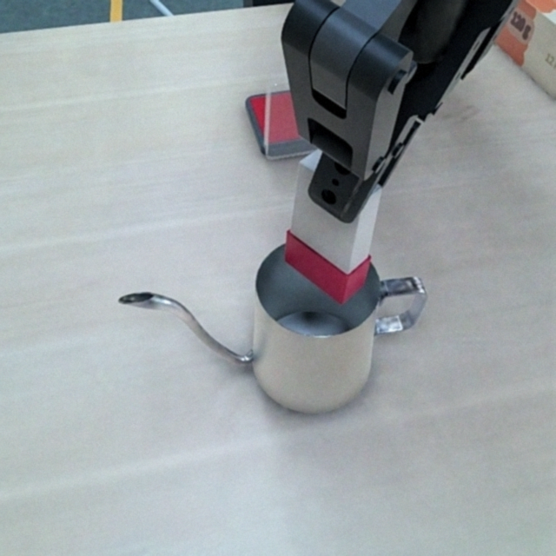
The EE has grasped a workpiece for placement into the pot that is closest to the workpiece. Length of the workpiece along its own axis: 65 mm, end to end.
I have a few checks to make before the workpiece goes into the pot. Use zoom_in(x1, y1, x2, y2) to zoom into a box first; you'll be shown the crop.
zoom_in(220, 200, 430, 410)
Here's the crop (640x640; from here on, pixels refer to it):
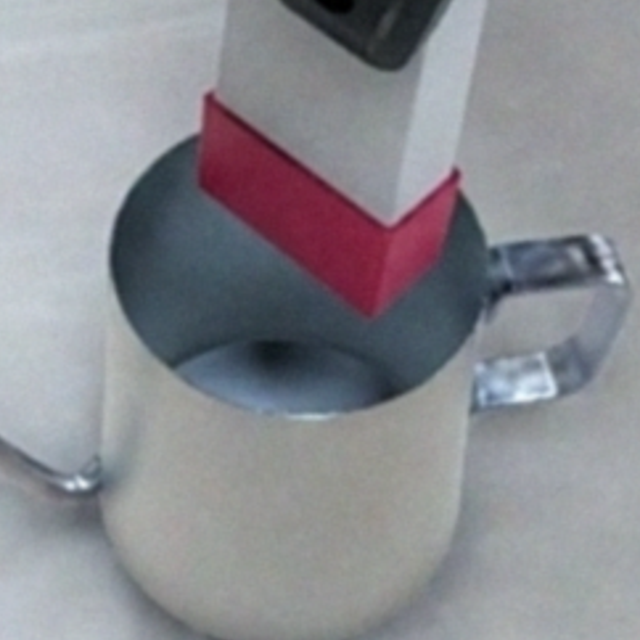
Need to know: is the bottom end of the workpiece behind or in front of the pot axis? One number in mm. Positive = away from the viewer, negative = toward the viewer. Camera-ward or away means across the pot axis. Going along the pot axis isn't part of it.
3.0
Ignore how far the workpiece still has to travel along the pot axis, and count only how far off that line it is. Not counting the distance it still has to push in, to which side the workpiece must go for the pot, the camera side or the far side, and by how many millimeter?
To the camera side, 3.0 mm.
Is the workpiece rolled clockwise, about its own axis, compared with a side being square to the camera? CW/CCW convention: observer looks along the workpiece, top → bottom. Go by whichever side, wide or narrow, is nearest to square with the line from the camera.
yes
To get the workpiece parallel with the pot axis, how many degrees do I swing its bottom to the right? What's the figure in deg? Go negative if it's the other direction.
2
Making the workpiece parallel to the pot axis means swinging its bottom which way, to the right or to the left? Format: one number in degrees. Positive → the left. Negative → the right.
-2
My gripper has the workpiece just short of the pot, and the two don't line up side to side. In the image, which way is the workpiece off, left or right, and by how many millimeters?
Right, 2.3 mm
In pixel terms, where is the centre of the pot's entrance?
(298, 254)
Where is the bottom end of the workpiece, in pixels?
(315, 221)
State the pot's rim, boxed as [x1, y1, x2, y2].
[114, 117, 485, 414]
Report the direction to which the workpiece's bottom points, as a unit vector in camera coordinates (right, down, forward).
[-0.03, 0.60, 0.80]
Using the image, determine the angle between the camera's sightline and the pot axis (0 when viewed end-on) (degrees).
37
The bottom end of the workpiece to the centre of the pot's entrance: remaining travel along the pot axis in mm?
5.4 mm
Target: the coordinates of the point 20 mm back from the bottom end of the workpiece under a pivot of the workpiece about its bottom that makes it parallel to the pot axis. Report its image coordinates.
(323, 141)
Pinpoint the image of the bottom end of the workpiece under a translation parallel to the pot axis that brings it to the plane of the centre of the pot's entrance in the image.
(313, 241)
